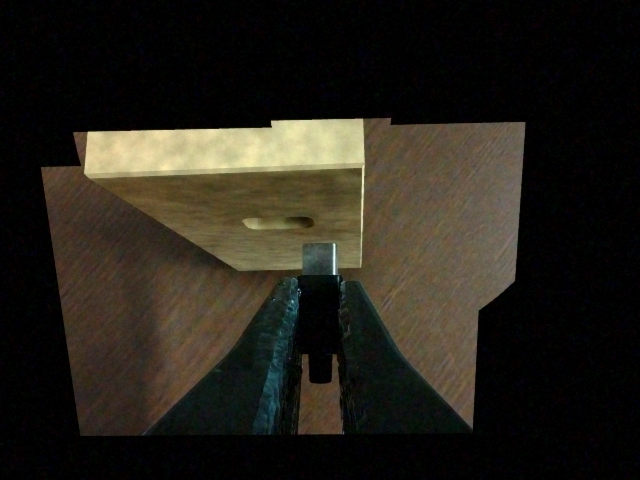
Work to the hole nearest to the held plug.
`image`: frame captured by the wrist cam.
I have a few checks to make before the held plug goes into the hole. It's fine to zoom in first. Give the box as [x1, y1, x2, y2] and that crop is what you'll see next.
[190, 150, 460, 420]
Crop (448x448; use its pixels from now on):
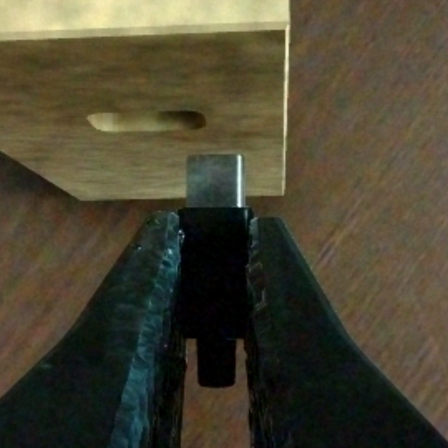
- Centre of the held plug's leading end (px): x=215, y=155
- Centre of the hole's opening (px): x=147, y=121
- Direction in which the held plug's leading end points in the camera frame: [-0.01, -0.99, 0.13]
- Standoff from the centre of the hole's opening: 4.3 mm
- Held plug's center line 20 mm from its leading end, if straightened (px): x=217, y=299
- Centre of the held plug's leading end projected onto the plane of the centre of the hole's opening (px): x=214, y=125
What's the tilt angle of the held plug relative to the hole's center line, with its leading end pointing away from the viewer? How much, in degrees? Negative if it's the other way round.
-4
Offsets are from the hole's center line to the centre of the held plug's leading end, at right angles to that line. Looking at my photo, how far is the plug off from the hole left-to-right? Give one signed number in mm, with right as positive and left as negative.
+9.4 mm
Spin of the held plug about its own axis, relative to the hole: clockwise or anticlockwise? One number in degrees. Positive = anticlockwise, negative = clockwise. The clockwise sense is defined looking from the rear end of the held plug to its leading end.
3
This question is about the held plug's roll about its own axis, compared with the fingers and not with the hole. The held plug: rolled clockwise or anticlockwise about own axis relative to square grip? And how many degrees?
6 deg anticlockwise
